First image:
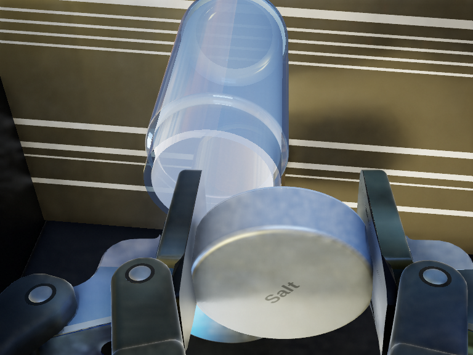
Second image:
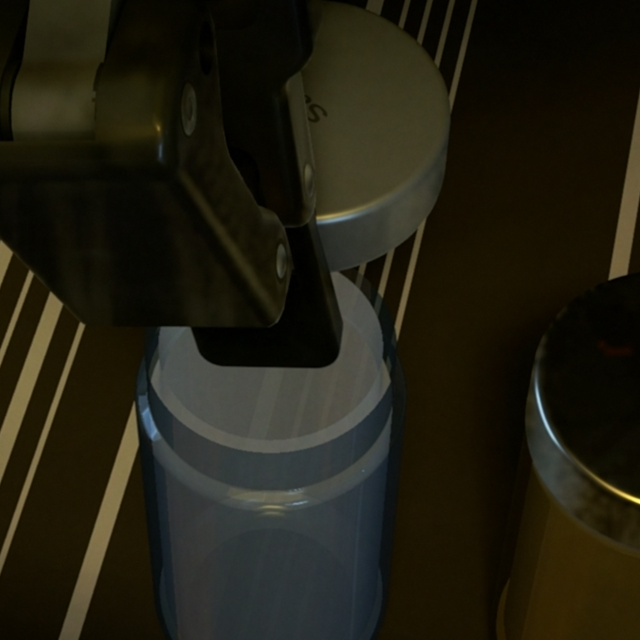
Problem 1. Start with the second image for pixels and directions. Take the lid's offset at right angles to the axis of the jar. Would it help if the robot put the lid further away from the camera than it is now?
No
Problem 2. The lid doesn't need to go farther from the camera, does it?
No, it doesn't.
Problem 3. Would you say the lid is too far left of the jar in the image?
No
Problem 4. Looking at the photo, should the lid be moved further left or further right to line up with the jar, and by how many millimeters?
Further left, 4 mm
